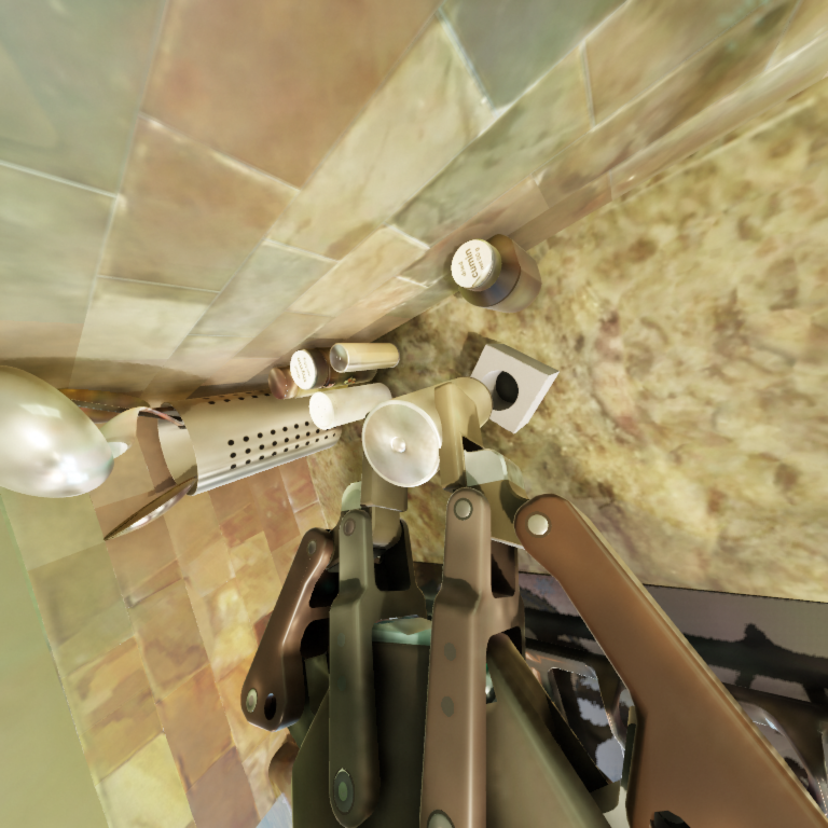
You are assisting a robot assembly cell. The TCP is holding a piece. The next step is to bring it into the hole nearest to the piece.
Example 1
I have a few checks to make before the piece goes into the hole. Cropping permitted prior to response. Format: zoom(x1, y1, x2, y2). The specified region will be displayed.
zoom(320, 290, 660, 630)
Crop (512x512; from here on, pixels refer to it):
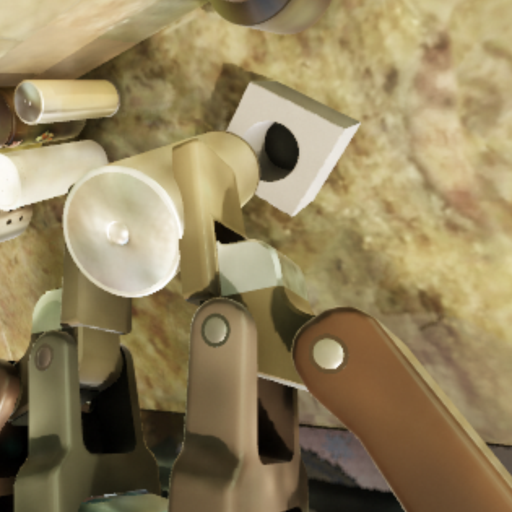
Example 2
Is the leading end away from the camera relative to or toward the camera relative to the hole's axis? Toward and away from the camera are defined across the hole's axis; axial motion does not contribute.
Toward
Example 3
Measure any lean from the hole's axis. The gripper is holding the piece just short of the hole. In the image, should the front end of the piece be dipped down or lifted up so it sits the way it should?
down
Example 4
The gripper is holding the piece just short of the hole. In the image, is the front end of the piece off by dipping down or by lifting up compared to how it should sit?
up
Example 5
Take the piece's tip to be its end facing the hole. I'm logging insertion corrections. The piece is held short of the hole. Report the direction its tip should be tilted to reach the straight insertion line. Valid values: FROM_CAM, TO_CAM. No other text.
TO_CAM
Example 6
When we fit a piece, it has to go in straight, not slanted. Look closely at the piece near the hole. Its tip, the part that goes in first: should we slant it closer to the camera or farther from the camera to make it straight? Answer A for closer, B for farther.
A
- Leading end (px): [219, 171]
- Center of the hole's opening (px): [267, 151]
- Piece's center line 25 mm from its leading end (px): [197, 184]
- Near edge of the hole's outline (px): [297, 141]
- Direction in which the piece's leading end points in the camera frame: [0.44, -0.20, 0.88]
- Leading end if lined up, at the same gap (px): [196, 178]
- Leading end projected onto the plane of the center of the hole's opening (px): [286, 146]
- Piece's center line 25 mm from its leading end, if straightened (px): [186, 183]
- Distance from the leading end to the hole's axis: 11 mm
